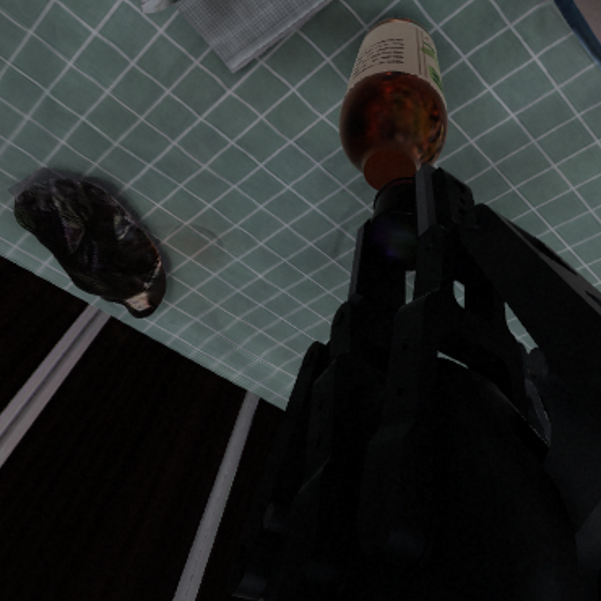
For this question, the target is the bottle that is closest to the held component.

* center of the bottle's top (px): (390, 172)
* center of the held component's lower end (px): (411, 209)
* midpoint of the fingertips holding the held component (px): (408, 216)
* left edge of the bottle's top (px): (362, 171)
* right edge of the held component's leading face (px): (450, 214)
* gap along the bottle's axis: 22.7 mm
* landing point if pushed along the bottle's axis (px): (411, 176)
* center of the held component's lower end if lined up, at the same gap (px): (387, 205)
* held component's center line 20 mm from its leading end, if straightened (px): (412, 245)
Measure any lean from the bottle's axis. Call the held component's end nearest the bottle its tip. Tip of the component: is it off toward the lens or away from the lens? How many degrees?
Away from the lens, 6°
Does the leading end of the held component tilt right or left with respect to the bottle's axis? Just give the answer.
right
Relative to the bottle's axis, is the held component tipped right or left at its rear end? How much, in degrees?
left, 8°
